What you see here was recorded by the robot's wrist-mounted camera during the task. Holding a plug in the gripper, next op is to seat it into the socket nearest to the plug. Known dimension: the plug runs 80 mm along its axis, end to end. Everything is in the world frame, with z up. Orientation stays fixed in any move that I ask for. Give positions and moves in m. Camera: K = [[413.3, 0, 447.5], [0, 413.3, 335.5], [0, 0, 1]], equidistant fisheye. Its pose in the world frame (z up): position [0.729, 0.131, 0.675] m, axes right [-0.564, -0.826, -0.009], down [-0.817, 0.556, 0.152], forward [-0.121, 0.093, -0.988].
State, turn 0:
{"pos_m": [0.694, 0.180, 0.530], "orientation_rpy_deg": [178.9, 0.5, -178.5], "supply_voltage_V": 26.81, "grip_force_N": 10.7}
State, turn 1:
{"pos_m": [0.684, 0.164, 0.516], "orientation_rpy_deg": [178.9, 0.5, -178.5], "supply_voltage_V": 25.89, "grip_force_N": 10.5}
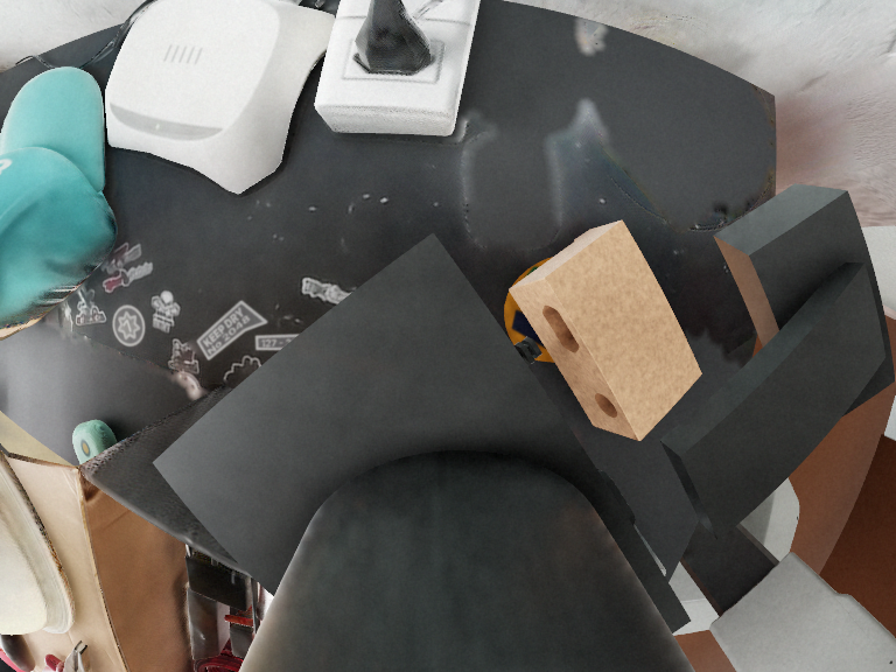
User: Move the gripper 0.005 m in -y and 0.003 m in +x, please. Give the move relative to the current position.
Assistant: [0.003, -0.005, 0.000]
